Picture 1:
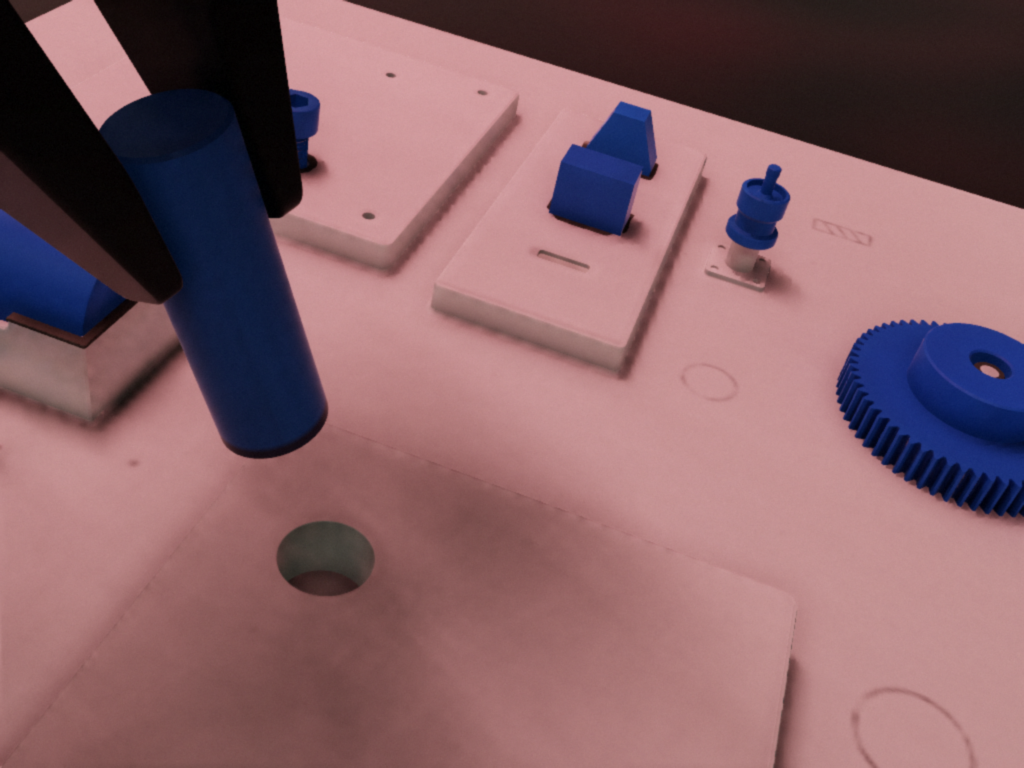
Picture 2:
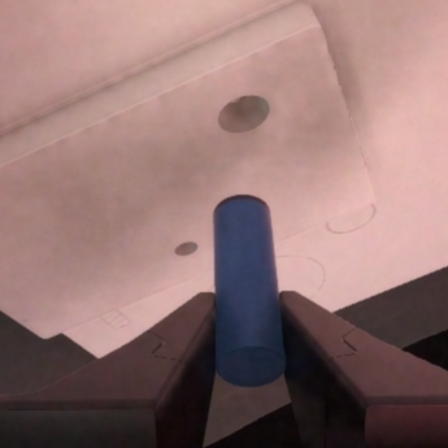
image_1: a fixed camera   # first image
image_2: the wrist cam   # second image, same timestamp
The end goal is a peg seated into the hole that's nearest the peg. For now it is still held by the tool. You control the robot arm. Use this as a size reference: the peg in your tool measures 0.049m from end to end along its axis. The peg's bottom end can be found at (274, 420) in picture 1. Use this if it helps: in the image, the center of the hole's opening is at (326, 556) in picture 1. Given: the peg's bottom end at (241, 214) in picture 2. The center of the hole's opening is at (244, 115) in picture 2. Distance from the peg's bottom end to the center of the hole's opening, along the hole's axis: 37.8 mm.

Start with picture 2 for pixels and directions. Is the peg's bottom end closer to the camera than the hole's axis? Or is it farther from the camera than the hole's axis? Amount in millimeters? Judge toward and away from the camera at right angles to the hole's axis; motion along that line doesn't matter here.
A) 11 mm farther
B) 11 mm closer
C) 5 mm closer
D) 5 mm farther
C
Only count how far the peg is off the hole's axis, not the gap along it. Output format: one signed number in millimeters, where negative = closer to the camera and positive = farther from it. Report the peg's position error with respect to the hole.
-5
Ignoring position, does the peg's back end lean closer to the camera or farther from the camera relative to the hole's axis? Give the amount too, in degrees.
Closer, 13°
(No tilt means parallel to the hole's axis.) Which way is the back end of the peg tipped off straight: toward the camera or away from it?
The back end is tipped toward the camera.
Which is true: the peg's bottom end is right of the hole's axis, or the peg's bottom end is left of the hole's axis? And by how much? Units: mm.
Left, 11 mm
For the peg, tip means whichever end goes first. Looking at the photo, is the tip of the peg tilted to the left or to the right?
To the right.
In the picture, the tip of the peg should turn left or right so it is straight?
left
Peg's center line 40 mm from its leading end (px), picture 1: (190, 190)
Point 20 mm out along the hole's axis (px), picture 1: (334, 476)
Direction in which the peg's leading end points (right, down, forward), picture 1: [0.10, 0.72, 0.69]
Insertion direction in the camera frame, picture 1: [-0.17, 0.76, 0.63]
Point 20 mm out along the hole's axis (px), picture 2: (262, 162)
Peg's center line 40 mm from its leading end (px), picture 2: (249, 334)
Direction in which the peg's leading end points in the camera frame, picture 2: [-0.01, -0.64, 0.77]
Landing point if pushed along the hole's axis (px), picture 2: (208, 116)
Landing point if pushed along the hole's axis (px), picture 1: (266, 585)
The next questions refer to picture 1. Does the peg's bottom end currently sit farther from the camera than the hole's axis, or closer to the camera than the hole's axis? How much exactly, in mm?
Closer, 7 mm
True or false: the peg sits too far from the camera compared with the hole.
False
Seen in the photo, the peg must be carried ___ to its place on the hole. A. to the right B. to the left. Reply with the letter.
A
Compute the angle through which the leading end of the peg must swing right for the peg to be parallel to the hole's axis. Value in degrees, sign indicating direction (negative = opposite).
-16
